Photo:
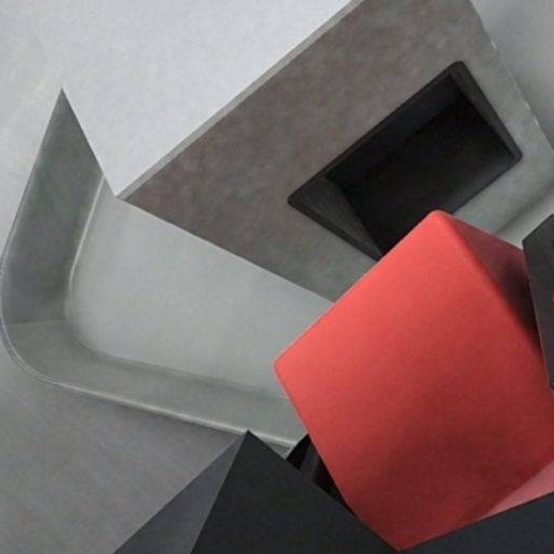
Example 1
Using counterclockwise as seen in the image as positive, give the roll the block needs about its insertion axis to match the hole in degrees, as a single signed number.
-9

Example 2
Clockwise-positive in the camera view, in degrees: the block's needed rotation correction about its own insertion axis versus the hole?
9°

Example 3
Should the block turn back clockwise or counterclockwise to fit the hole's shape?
clockwise

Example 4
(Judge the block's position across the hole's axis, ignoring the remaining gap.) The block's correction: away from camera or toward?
Away from the camera.

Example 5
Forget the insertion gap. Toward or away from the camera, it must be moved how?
Away from the camera

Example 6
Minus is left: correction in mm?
14 mm

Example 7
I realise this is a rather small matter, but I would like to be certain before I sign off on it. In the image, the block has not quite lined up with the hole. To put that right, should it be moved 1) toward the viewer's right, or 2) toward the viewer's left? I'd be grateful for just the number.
1

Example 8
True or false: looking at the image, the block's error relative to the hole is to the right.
False
